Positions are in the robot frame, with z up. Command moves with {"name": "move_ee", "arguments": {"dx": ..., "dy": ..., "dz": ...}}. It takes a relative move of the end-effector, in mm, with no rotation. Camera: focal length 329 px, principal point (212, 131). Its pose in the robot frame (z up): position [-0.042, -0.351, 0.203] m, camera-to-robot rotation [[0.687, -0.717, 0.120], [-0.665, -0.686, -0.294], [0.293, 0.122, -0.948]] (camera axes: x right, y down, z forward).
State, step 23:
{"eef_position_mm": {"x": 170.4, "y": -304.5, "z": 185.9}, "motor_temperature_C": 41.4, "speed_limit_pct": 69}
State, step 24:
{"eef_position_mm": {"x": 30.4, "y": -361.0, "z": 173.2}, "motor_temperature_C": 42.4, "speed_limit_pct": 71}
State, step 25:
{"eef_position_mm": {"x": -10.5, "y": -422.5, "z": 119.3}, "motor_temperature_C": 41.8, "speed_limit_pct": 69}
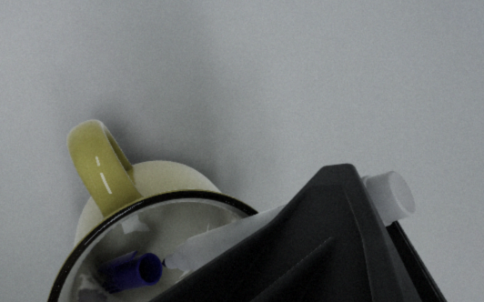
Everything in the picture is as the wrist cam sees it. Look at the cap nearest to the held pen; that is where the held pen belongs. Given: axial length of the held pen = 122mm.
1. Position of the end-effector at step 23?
{"x": 170.4, "y": -304.5, "z": 185.9}
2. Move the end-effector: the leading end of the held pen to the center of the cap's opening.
{"name": "move_ee", "arguments": {"dx": -6.4, "dy": 2.6, "dz": -1.5}}
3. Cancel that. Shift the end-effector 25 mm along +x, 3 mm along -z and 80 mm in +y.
{"name": "move_ee", "arguments": {"dx": 25.0, "dy": 80.0, "dz": -3.0}}
